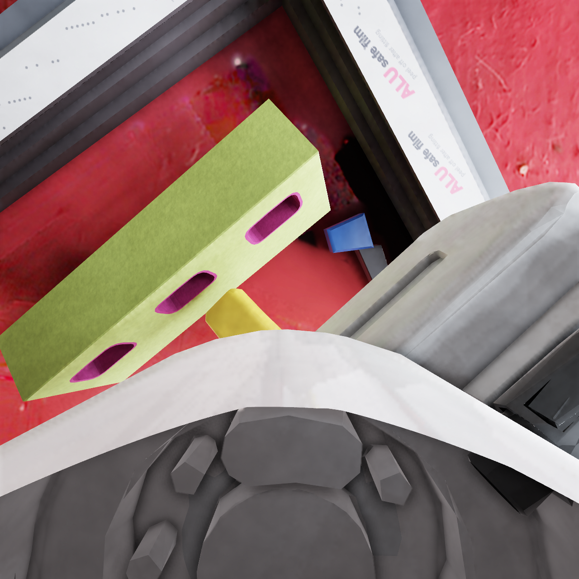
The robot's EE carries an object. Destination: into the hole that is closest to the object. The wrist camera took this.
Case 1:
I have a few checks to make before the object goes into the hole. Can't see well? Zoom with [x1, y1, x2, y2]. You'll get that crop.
[130, 230, 310, 410]
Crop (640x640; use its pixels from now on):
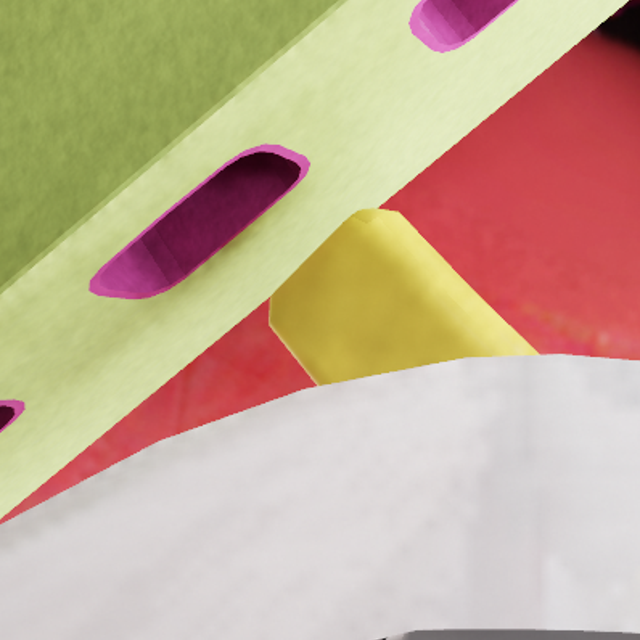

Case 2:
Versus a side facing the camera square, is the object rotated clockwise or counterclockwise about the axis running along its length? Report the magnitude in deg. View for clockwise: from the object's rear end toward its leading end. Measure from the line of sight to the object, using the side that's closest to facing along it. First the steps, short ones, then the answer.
Across its leading end, its midline runs from [273, 302] to [372, 203]
Square to the camera, that would run from [264, 302] to [379, 206]
So it's rolled about 22° counterclockwise
Answer: Counterclockwise, 22 degrees

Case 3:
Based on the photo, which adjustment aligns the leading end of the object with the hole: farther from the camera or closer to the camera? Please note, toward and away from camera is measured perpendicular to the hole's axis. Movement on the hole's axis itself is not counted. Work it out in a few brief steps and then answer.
Leading end at [322, 253], hole at [203, 224]
Gap along the axis ≈ 12.1 mm
Pushed straight in, it lands at [283, 197]
Its miss has a component of 19.4 px farther from the camera
Scale that way ≈ 2.57 px/mm
Offset = 19.4 / 2.57 = 7.5 mm
Answer: Closer

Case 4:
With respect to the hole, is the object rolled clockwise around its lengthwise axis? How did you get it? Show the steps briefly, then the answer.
Across its leading end, its midline runs from [273, 302] to [372, 203]
Matched to the hole, that would run from [270, 302] to [375, 203]
So it's rolled about 7° counterclockwise
Answer: No

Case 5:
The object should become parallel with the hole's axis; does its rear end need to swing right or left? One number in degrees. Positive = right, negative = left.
-6

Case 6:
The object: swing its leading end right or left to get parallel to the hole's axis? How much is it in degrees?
Right, 6 degrees

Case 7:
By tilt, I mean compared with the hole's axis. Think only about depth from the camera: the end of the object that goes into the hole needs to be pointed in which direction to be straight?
Away from the camera

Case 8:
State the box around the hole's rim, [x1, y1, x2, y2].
[99, 152, 300, 293]

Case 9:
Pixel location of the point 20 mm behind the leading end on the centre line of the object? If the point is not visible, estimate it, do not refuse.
[402, 344]

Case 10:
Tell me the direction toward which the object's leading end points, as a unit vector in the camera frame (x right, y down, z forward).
[-0.67, -0.73, 0.11]

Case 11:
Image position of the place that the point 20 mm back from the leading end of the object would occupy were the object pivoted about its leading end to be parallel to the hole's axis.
[389, 350]
